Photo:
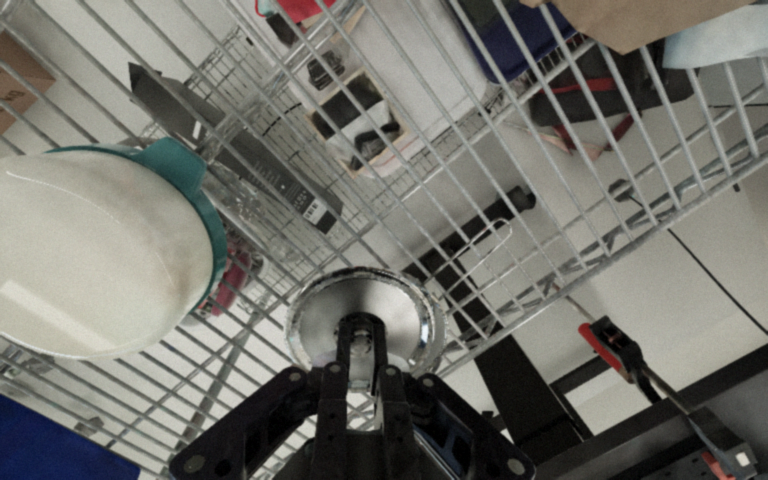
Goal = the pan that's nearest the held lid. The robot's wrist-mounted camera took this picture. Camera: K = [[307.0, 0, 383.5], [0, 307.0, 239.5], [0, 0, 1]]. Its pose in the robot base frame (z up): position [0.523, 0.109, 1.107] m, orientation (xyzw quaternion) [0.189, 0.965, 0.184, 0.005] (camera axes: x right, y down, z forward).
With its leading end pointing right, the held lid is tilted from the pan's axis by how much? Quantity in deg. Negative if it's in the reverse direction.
0
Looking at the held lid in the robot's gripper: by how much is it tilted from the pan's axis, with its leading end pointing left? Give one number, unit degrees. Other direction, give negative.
0
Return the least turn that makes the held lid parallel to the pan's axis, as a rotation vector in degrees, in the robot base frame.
[-1, 0, 0]
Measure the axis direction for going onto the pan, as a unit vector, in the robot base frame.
[0.00, 0.00, -1.00]
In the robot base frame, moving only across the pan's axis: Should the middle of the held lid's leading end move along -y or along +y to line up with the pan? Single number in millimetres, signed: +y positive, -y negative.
23
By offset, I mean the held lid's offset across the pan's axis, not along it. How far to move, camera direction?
19 mm away from the camera.
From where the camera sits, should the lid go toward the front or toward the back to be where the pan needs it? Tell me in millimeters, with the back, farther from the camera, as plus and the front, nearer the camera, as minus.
+19 mm
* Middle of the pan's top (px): (383, 338)
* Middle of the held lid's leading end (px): (360, 331)
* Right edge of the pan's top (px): (449, 335)
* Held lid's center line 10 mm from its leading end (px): (360, 341)
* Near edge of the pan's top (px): (381, 278)
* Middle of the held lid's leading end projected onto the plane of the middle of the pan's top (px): (360, 317)
